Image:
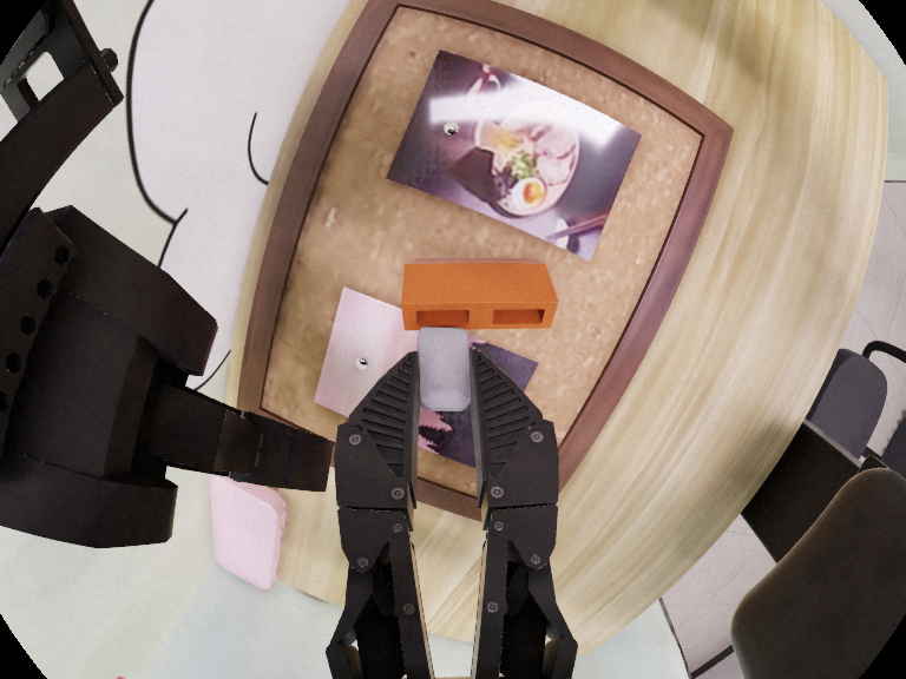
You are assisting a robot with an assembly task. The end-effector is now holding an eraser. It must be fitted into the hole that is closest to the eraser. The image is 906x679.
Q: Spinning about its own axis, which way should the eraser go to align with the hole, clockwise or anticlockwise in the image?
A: It should go anticlockwise.
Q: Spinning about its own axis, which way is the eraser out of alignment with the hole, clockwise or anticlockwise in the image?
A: It's out clockwise.
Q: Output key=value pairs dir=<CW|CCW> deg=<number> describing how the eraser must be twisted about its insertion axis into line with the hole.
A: dir=CCW deg=8
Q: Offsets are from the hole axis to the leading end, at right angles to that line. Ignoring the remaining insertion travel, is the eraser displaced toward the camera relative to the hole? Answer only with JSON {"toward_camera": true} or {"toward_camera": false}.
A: {"toward_camera": false}
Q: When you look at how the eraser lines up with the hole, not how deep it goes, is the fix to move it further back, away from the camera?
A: No
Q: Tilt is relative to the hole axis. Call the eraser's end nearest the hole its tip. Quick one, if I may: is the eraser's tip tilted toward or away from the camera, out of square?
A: Toward
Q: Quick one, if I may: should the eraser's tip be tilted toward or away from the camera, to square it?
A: Away
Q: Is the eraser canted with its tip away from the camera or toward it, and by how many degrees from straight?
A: Tip toward the camera, 8°
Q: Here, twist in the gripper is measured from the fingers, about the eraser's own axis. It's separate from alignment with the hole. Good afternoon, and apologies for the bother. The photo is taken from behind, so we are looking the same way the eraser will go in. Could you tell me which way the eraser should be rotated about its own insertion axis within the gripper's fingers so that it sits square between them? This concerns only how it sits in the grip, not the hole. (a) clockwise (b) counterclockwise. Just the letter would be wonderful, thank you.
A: b
